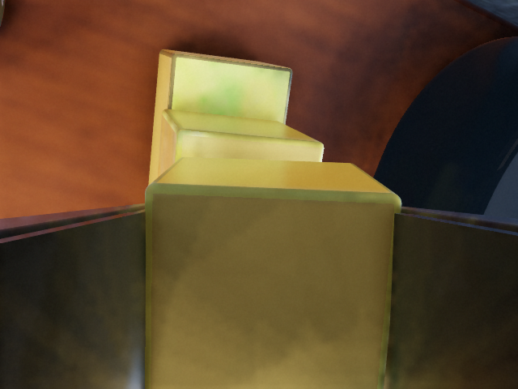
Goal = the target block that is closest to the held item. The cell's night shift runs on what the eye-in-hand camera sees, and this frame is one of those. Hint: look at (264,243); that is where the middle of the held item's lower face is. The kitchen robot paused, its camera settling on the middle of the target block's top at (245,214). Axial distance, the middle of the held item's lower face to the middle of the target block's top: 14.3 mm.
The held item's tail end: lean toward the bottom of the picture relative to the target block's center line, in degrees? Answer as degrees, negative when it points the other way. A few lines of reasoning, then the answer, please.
Leading end at (264,243)
20 mm back along its center line: (267,283)
If it were straight, that would be at (304,295)
The difference has a component of 14.0 px toward the top of the picture
At about 6.74 px/mm, that's 14.0 / 6.74 = 2.1 mm
Its tail end leans asin(2.1 / 20) = 6° that way, so its leading end points toward the bottom of the picture
So: -6

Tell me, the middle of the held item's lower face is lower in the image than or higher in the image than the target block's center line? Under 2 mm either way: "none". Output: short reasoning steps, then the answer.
Leading end at (264,243), target block at (245,214)
Gap along the axis ≈ 14.3 mm
Pushed straight on, it lands at (243,217)
Its miss has a component of 2.0 px toward the bottom of the picture
Scale that way ≈ 4.91 px/mm
Offset = 2.0 / 4.91 = 0.4 mm
So: none

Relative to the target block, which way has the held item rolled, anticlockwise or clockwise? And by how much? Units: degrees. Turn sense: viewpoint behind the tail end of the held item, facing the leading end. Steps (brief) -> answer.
Across its leading end, its midline runs from (175,239) to (351,247)
Matched to the target block, that would run from (176,233) to (351,253)
So it's rolled about 4° anticlockwise
So: 4° anticlockwise

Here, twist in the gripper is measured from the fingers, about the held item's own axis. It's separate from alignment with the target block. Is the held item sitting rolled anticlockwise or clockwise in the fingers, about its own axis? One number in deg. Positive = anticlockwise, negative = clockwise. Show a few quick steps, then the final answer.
Across its leading end, its midline runs from (175,239) to (351,247)
Square in the fingers, that would run from (175,242) to (352,243)
So it's rolled about 2° clockwise
So: -2

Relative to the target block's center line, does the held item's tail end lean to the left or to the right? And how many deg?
15° left

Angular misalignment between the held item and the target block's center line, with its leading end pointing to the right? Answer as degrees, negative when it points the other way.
15

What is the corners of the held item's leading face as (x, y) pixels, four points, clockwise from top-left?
(177,154), (358,162), (344,327), (173,319)

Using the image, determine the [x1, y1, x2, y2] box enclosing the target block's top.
[162, 128, 327, 289]

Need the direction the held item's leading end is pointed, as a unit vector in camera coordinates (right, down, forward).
[-0.01, -0.18, 0.98]

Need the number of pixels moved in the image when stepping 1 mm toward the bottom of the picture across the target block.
4.9

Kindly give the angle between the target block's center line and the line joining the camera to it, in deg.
23
